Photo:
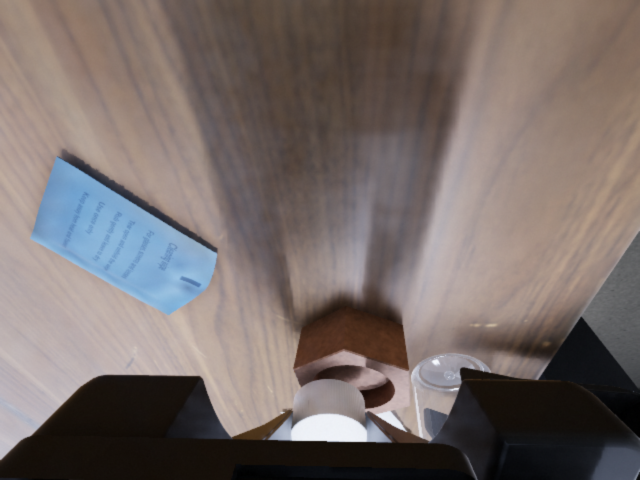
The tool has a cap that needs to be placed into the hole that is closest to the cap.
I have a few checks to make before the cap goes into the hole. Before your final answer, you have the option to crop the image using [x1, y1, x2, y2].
[220, 280, 410, 470]
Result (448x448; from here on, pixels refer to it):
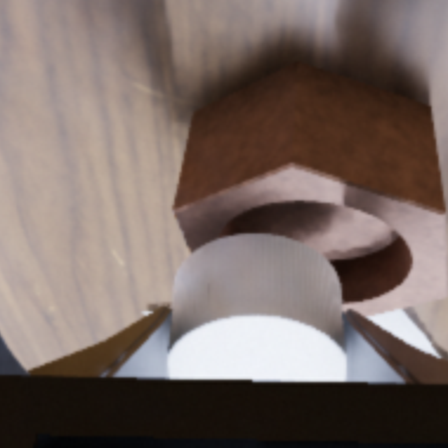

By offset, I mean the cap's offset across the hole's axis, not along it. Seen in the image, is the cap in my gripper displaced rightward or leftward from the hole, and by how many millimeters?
Leftward, 12.0 mm

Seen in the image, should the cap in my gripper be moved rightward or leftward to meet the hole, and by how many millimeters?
Rightward, 12.0 mm
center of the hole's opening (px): (313, 256)
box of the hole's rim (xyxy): [218, 200, 412, 304]
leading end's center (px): (256, 291)
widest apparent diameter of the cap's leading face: 167 px
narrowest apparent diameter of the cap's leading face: 111 px
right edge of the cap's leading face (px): (340, 293)
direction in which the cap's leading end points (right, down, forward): [0.03, -0.43, 0.90]
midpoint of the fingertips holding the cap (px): (251, 326)
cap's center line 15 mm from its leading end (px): (256, 360)
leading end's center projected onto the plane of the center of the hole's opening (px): (259, 264)
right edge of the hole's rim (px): (411, 267)

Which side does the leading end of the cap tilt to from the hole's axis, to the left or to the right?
left

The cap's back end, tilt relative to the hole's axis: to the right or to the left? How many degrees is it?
right, 6 degrees
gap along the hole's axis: 5.9 mm
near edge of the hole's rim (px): (319, 201)

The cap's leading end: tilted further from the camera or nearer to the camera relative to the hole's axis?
further

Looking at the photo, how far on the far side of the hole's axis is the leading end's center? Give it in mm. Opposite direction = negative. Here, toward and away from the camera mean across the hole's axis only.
6.1

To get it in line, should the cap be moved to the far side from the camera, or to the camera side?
To the camera side, 6.1 mm.
